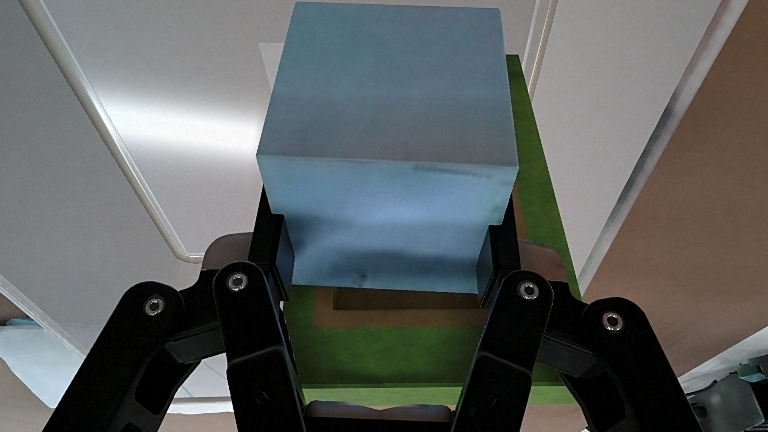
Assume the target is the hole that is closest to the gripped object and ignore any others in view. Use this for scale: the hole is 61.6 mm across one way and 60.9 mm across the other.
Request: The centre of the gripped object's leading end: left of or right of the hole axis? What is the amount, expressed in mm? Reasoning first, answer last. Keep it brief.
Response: Leading end at (389, 212), hole at (422, 230)
Gap along the axis ≈ 5.8 mm
Pushed straight in, it lands at (389, 222)
Its miss has a component of 33.7 px left
Scale that way ≈ 2.83 px/mm
Offset = 33.7 / 2.83 = 11.9 mm
So: 11.9 mm left

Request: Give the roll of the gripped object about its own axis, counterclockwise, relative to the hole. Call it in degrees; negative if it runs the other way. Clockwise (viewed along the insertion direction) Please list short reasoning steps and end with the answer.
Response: Across its leading end, its midline runs from (304, 208) to (476, 216)
Matched to the hole, that would run from (303, 213) to (475, 211)
So it's rolled about 4° clockwise
So: -4

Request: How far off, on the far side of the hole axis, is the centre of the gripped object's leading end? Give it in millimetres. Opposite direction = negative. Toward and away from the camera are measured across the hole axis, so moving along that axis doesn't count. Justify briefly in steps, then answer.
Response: Leading end at (389, 212), hole at (422, 230)
Gap along the axis ≈ 5.8 mm
Pushed straight in, it lands at (389, 222)
Its miss has a component of 5.6 px away from the camera
Scale that way ≈ 2.29 px/mm
Offset = 5.6 / 2.29 = 2.4 mm
So: 2.4

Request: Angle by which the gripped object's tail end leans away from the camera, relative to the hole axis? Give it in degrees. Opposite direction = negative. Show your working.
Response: If it were straight, the gripped object would be seen about 37° from end-on
It's seen about 36° from end-on
Its tail end leans 37 - 36 = 1° toward the camera, so its leading end points away from the camera
So: -1
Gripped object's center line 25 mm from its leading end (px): (390, 165)
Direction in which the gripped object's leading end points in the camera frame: [0.00, 0.58, 0.81]
